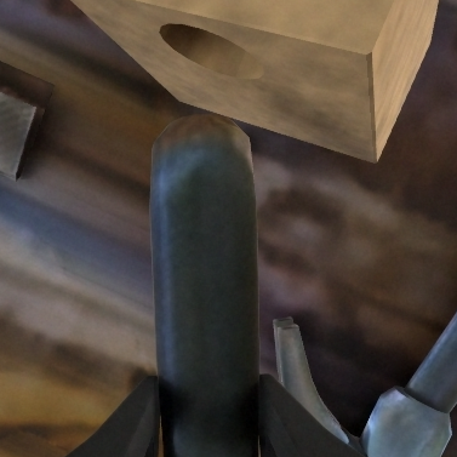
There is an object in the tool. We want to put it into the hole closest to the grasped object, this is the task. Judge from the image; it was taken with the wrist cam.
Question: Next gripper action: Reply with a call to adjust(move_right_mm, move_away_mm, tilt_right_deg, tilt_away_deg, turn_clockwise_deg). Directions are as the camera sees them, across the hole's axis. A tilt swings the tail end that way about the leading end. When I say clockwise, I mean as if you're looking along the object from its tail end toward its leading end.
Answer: adjust(-4.5, -3.7, -22, 18, 0)

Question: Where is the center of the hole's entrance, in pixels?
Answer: (211, 53)

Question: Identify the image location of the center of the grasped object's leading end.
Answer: (200, 128)

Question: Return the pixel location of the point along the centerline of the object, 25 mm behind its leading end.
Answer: (203, 218)

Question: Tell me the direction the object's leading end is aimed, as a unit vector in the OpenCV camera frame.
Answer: [-0.03, -0.99, 0.13]

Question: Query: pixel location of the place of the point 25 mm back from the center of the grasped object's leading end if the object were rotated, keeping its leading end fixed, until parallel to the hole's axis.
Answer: (166, 214)

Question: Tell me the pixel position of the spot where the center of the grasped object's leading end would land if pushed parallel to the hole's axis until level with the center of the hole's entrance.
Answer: (225, 65)

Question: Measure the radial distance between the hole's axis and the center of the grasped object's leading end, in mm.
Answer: 5.8
